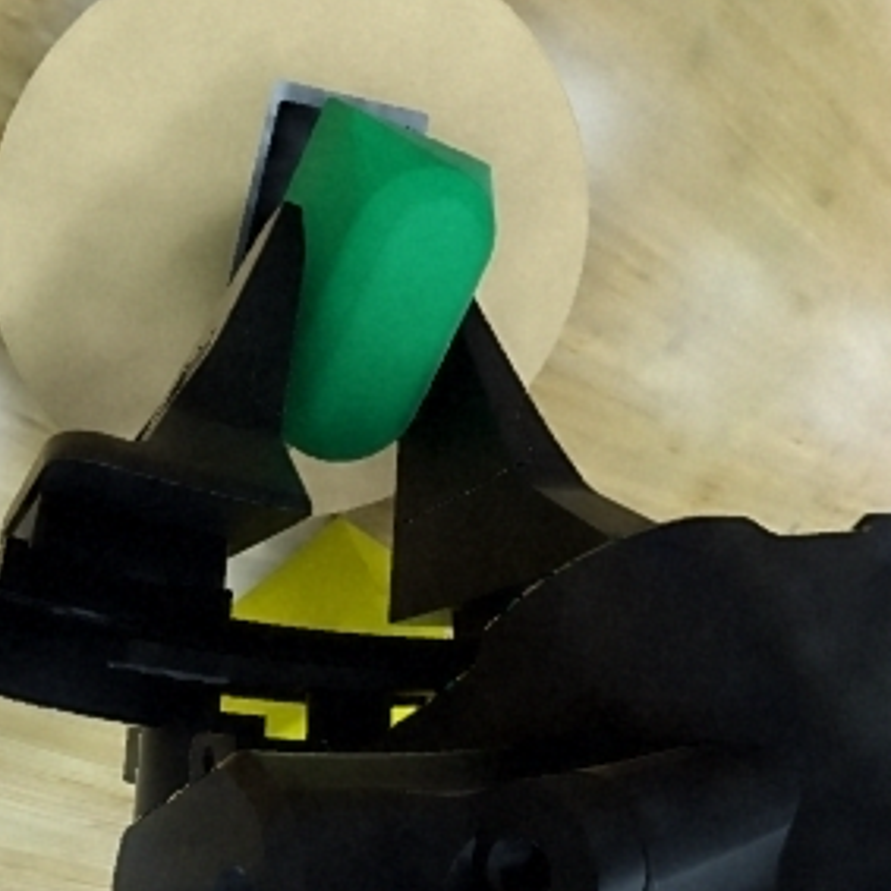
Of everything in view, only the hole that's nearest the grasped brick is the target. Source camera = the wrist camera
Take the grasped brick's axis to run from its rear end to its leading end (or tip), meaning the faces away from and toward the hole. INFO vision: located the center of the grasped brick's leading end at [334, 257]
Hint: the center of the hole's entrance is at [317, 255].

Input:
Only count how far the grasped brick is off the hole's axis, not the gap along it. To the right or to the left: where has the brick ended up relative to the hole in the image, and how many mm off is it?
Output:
To the right, 1.5 mm

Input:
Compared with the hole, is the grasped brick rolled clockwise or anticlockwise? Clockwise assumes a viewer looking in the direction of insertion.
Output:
Clockwise

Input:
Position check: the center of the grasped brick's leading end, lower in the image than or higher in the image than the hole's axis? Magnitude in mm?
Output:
Higher, 1.9 mm

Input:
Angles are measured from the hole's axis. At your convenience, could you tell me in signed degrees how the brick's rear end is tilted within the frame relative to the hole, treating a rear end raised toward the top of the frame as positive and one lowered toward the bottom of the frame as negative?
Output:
-2°

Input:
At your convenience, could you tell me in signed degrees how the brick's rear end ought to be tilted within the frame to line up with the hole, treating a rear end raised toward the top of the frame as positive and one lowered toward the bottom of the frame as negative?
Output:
+2°

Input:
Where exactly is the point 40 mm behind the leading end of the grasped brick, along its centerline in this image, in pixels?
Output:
[396, 334]

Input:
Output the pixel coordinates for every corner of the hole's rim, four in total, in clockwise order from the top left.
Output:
[279, 98], [418, 129], [352, 390], [217, 376]

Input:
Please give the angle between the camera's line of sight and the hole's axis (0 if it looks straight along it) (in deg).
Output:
23°

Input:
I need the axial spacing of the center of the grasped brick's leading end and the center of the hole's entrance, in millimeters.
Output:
8.3 mm
